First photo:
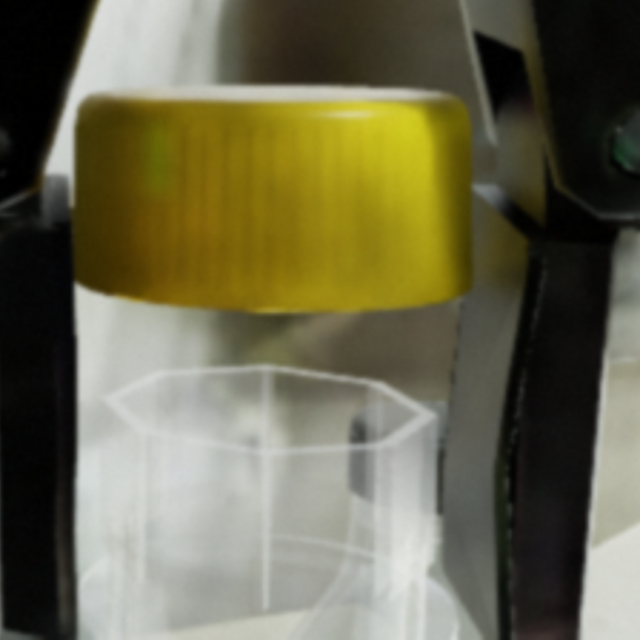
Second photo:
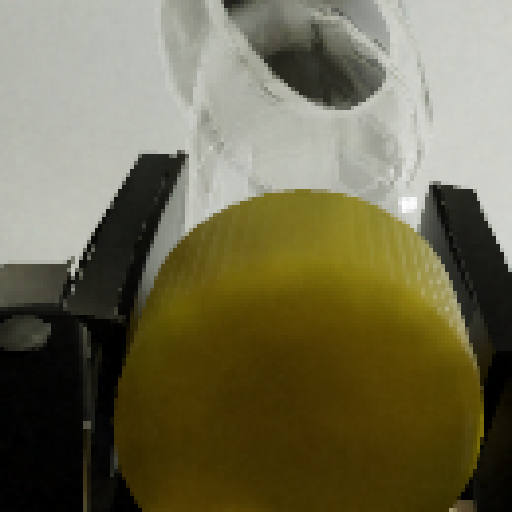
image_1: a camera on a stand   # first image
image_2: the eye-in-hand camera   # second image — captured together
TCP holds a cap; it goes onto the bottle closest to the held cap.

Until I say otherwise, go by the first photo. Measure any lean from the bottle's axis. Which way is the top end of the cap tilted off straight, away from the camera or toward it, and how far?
Away from the camera, 3 degrees
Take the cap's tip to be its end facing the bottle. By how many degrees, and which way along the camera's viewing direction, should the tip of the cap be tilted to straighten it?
3° away from the camera
